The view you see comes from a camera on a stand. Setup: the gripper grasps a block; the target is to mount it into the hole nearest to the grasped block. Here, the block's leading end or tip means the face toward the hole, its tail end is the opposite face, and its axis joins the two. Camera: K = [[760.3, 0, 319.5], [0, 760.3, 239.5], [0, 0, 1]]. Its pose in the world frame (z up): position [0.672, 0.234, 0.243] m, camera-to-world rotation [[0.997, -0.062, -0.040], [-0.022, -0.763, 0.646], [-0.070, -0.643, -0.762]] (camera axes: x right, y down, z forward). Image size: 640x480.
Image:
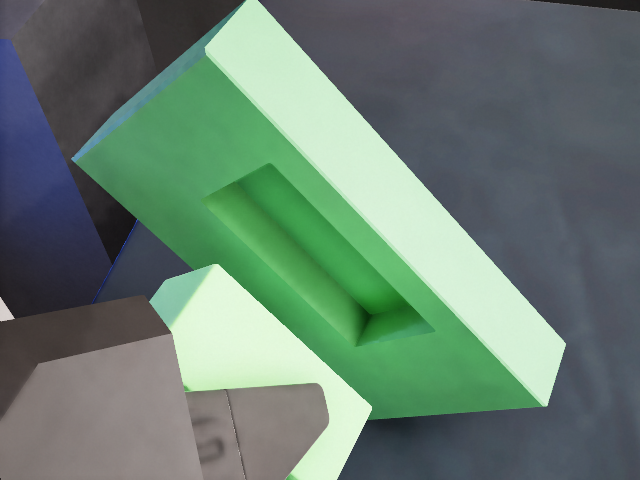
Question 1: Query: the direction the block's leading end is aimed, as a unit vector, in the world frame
[0.48, 0.88, 0.04]
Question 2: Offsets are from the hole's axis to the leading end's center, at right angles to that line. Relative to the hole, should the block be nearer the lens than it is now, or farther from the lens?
Nearer
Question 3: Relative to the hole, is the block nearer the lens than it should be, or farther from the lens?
Farther
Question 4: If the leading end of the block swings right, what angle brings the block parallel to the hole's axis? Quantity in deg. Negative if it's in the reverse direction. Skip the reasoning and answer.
-1
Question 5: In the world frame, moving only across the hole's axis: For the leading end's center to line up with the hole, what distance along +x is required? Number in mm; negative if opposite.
5
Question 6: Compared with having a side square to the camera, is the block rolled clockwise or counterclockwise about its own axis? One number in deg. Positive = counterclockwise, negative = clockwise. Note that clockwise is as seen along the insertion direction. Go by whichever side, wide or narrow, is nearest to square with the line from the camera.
-25
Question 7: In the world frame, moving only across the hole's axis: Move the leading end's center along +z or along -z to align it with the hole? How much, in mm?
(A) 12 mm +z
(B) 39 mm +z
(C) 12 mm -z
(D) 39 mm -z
A
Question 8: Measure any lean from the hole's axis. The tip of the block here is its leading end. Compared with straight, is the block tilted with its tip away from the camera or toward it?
It's tilted with its tip toward the camera.
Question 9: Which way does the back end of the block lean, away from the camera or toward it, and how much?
Away from the camera, 3 degrees.
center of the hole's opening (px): (317, 265)
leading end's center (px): (269, 342)
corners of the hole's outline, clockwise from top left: (199, 200), (270, 161), (436, 331), (354, 347)
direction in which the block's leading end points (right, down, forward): [0.45, -0.72, 0.52]
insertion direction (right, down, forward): [0.42, -0.71, 0.56]
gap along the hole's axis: 21 mm
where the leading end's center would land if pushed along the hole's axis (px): (303, 284)
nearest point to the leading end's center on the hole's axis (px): (282, 325)
